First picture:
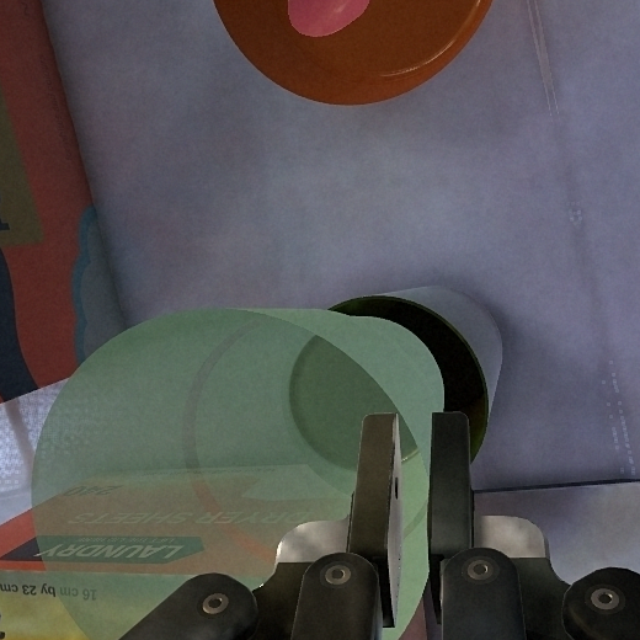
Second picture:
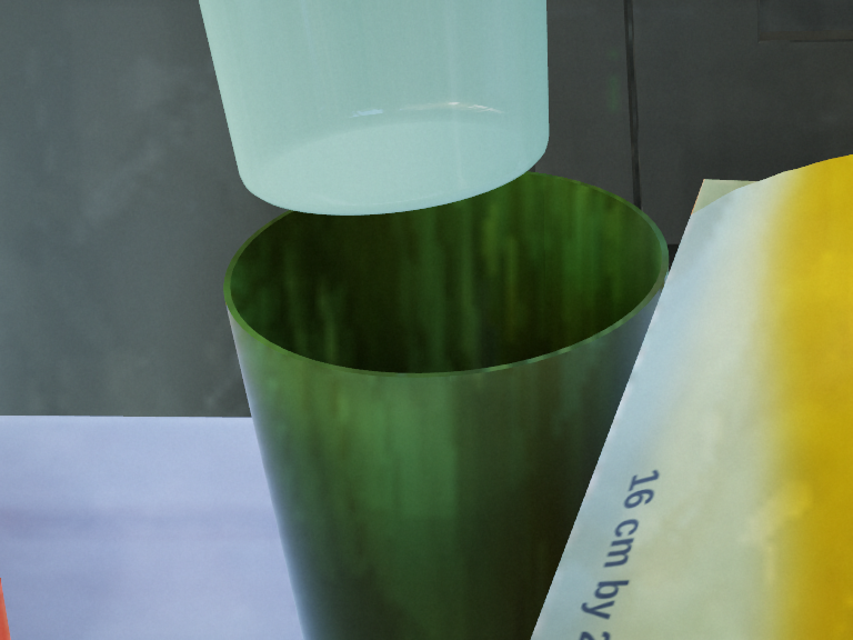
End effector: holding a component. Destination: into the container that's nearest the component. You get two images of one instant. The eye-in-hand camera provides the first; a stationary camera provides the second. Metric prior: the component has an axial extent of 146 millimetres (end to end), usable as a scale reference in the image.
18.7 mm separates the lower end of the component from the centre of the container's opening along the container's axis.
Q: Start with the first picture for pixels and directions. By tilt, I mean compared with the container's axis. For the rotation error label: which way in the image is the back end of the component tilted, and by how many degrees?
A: Right, 5.3°
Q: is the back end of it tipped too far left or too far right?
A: right
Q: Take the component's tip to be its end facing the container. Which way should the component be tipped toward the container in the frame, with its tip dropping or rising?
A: rising
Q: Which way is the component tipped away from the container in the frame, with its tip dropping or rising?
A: dropping
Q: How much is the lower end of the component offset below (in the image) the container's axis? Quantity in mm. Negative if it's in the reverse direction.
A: -8
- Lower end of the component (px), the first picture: (366, 394)
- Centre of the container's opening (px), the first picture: (381, 403)
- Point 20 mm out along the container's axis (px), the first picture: (366, 417)
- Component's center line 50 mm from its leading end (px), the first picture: (335, 422)
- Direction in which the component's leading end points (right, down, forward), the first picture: [0.18, -0.20, 0.96]
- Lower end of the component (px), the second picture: (395, 165)
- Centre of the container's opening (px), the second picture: (445, 266)
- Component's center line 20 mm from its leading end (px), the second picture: (381, 53)
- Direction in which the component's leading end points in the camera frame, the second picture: [0.11, 0.92, 0.37]
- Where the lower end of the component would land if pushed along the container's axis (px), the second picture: (404, 262)
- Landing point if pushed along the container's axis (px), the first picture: (380, 382)
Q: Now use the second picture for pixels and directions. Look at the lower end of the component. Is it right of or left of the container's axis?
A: Left
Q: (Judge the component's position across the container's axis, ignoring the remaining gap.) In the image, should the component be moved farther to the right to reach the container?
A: Yes
